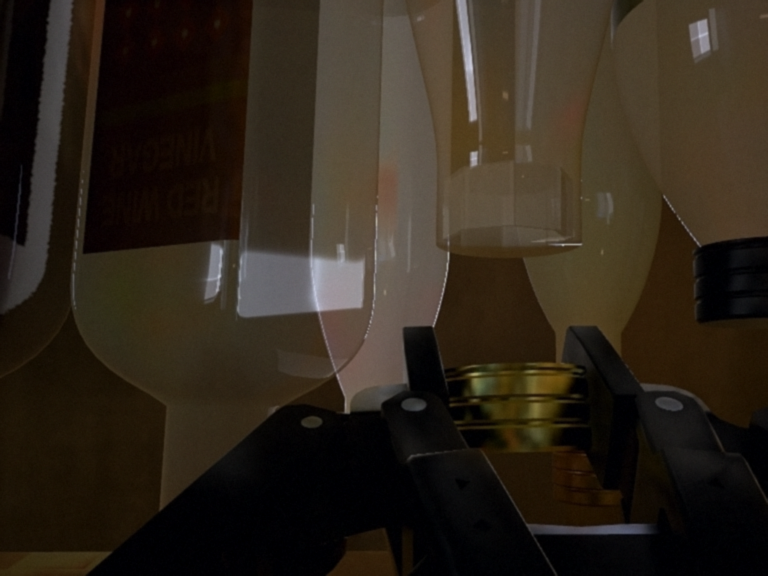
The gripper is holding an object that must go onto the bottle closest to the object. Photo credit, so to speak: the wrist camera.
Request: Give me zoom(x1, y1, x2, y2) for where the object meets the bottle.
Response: zoom(280, 120, 670, 510)
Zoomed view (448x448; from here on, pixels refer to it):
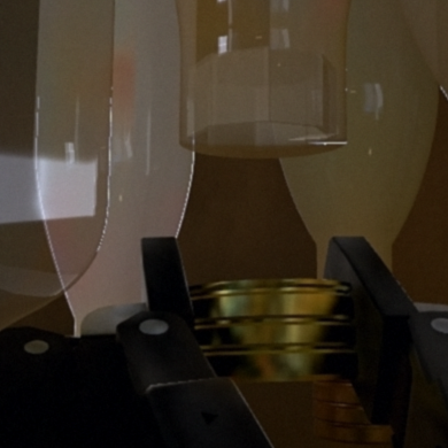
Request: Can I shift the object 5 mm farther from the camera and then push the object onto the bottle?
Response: Not yet. That move goes the wrong way. Swing the object's tail end 4 degrees left and 4 degrees farther from the camera, pivoting on its leading end. Shift the object 5 mm closer to the camera. Then guide it straight on.
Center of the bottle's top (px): (261, 143)
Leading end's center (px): (261, 288)
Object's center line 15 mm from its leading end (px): (266, 366)
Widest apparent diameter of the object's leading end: 177 px
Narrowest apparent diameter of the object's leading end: 17 px
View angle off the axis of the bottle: 78 degrees
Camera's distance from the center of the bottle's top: 16.0 cm
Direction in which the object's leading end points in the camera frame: [-0.02, -0.98, 0.22]
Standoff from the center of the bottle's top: 28 mm
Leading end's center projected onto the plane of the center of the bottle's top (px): (262, 148)
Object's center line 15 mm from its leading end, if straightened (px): (261, 366)
